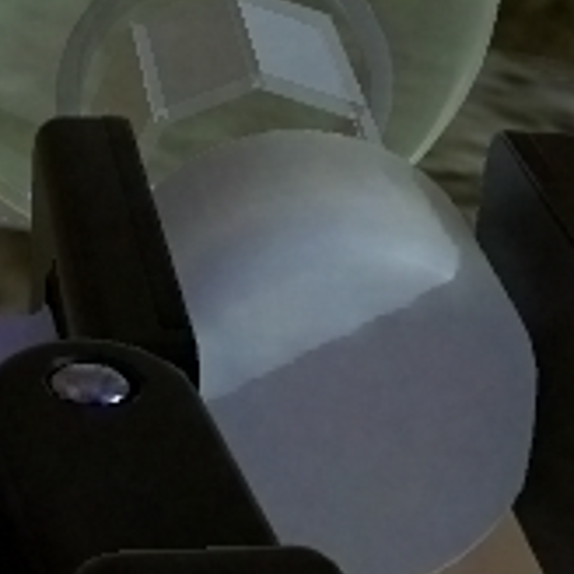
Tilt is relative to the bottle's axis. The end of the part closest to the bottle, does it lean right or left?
It leans left.

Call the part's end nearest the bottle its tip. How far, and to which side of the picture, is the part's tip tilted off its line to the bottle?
2° to the left

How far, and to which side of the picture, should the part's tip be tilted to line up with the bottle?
2° to the right

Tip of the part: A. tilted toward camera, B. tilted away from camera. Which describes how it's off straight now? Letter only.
B

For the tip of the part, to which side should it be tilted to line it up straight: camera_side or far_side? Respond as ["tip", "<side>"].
["tip", "camera_side"]

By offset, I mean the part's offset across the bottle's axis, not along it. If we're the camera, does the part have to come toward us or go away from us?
toward us

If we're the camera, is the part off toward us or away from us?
away from us

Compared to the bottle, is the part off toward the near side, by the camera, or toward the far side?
Toward the far side, 1.6 mm.
